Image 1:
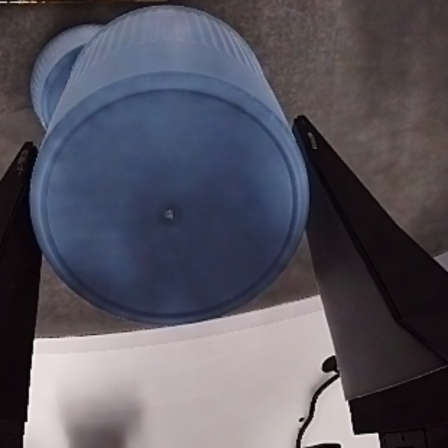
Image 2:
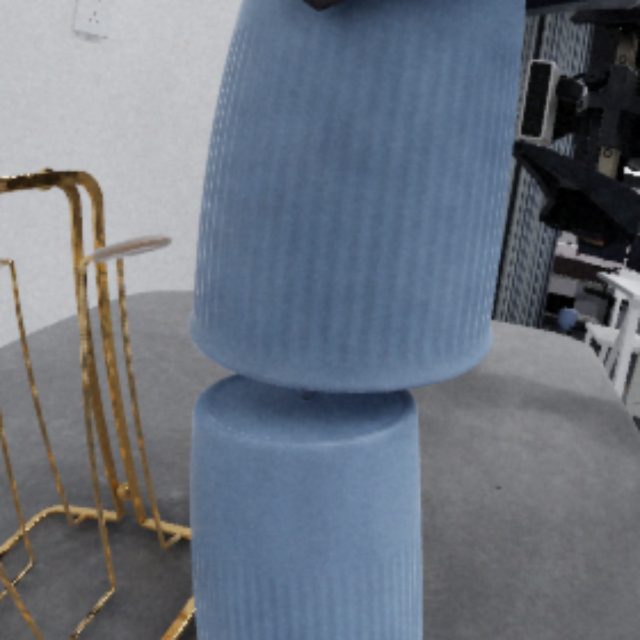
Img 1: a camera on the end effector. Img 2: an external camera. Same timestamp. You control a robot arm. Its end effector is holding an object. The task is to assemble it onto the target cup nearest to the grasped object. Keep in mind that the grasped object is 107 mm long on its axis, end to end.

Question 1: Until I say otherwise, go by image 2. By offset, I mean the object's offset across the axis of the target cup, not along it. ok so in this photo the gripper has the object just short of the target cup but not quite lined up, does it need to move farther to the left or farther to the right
farther to the left
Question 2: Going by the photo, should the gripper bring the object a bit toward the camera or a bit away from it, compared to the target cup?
A bit toward the camera, 23 mm.
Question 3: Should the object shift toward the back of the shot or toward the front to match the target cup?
Toward the front
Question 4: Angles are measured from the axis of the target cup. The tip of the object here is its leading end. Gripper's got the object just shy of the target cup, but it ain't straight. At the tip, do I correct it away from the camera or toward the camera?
Toward
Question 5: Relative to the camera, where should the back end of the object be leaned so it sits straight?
Away from the camera
